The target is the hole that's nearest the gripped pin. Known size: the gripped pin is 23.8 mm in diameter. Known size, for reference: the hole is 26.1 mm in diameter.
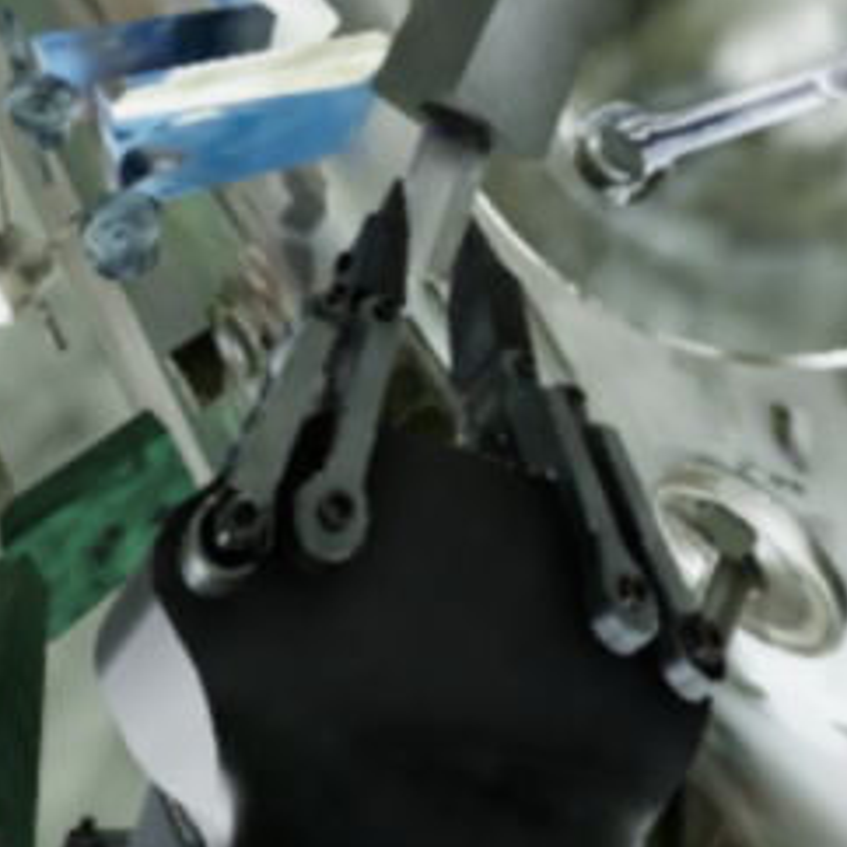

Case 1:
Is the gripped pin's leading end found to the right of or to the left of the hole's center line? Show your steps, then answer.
Leading end at (459, 133), hole at (454, 121)
Gap along the axis ≈ 2.9 mm
Pushed straight in, it lands at (463, 125)
Its miss has a component of 9.8 px to the right
Scale that way ≈ 2.99 px/mm
Offset = 9.8 / 2.99 = 3.3 mm
Answer: Right

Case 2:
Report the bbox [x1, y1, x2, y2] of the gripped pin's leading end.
[425, 116, 494, 148]

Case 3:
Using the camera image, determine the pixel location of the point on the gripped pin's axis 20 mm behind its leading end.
(439, 189)

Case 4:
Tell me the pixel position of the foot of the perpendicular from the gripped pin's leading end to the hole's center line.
(450, 129)
